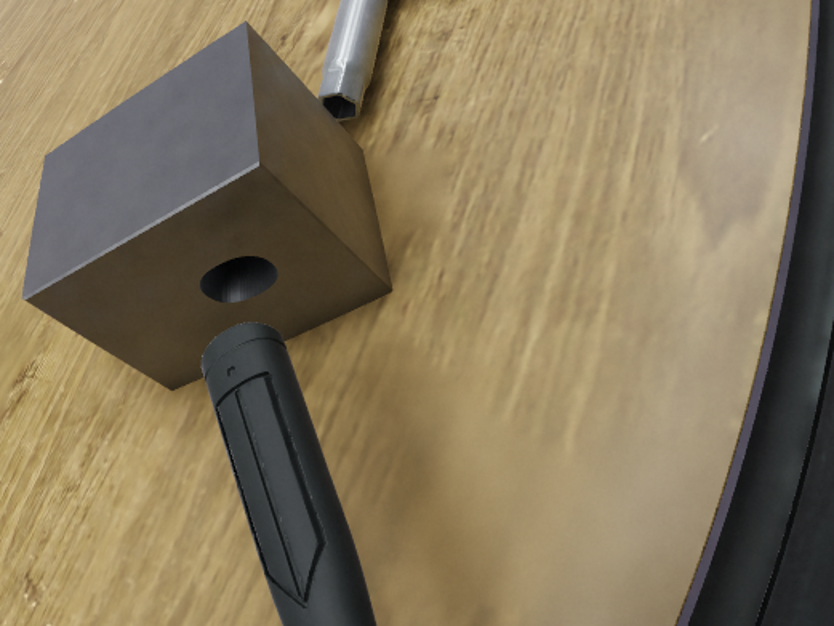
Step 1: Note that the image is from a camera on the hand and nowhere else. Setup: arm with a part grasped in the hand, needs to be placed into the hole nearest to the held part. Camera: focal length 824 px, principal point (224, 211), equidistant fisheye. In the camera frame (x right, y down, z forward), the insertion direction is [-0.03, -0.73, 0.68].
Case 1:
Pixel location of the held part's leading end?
(239, 344)
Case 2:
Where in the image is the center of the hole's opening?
(238, 280)
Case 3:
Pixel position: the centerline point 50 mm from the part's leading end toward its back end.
(305, 551)
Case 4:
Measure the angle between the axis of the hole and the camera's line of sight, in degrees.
52 degrees
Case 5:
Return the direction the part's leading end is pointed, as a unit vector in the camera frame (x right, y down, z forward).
[-0.22, -0.63, 0.74]
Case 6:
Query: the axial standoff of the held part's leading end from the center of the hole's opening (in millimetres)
22.9 mm
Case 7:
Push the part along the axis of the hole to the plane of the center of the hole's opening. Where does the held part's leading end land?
(235, 262)
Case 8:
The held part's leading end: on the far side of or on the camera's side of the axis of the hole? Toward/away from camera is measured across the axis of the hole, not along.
camera's side
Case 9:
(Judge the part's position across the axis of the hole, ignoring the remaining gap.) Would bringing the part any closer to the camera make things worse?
Yes
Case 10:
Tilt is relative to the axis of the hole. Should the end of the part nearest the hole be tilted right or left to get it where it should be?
right
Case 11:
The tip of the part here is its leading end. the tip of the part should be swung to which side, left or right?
right
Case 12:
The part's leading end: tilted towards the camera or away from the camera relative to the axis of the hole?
away
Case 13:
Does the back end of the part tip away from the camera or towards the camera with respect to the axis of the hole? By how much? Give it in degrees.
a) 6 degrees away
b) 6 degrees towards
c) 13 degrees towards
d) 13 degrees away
b
